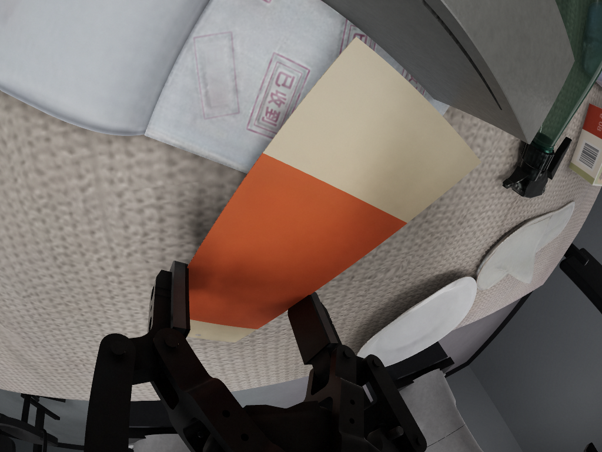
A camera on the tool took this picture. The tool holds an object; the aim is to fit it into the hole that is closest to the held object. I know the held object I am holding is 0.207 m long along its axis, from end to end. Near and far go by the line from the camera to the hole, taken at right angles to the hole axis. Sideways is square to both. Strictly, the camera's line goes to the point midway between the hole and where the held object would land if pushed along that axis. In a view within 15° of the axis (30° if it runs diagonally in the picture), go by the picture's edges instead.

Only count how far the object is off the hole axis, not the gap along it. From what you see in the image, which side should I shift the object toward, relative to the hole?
The left
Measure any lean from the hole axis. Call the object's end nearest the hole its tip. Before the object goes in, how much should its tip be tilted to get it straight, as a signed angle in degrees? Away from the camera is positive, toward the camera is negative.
+13°
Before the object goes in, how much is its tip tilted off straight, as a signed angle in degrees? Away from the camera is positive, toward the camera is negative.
-13°
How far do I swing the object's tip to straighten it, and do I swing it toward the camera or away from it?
13°, away from the camera
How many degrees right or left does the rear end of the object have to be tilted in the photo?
11° right.
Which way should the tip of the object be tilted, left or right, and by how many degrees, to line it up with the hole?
Left, 11 degrees
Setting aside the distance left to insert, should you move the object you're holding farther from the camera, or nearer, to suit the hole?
Farther
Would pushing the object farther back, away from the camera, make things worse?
No
